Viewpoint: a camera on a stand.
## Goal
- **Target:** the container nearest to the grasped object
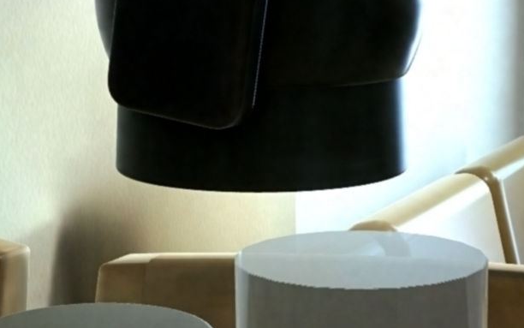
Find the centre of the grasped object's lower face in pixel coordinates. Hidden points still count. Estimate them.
(261, 166)
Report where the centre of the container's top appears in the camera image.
(360, 256)
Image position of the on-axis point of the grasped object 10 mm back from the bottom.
(261, 105)
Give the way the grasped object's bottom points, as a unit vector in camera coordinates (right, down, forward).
[0.00, 0.99, 0.17]
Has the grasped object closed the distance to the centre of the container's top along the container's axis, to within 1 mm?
no
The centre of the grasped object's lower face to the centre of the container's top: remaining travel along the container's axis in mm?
15.5 mm
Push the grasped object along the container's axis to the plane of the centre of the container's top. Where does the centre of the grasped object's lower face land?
(263, 258)
